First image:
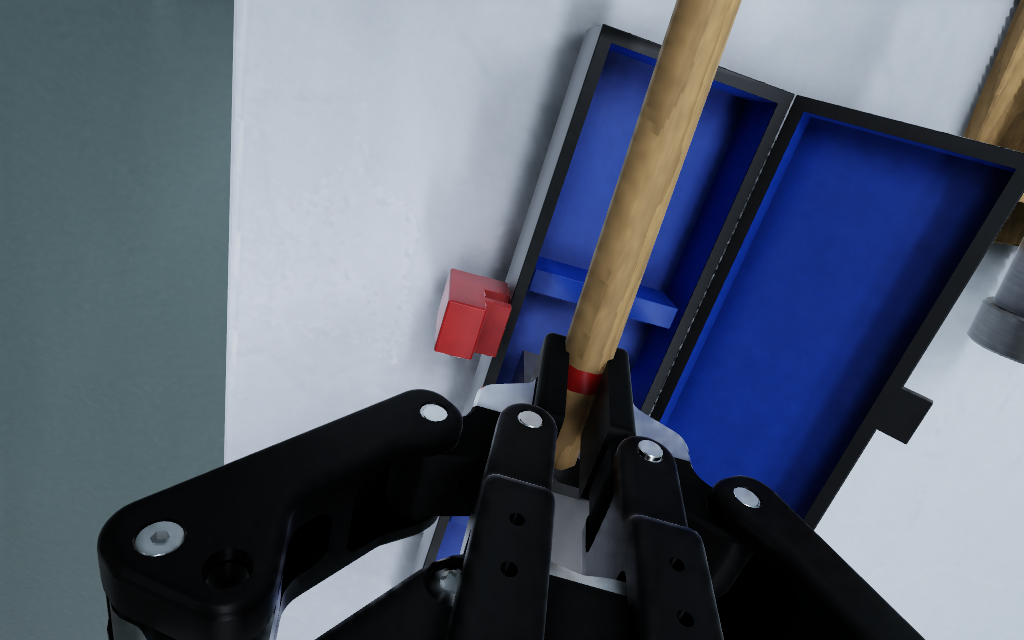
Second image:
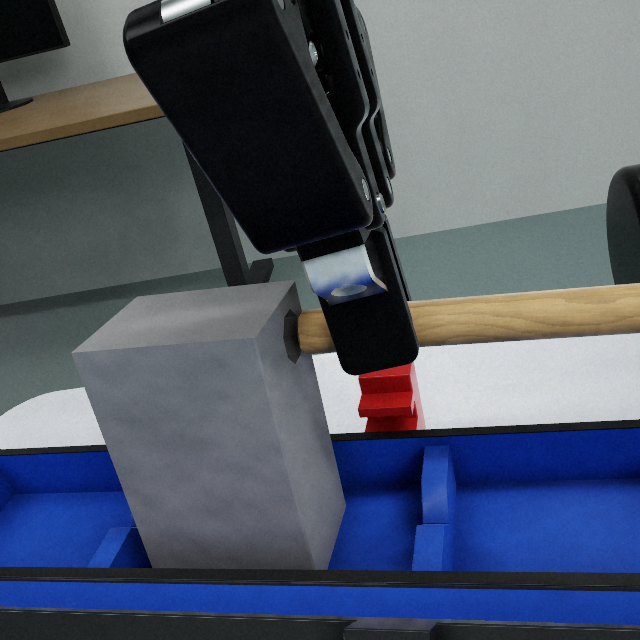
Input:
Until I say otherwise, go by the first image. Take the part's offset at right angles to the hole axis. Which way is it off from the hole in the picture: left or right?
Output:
Left

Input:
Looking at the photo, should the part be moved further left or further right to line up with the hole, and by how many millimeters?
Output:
Further right, 5.1 mm

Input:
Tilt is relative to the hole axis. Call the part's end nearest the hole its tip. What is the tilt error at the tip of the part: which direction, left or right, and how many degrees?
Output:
Right, 3°
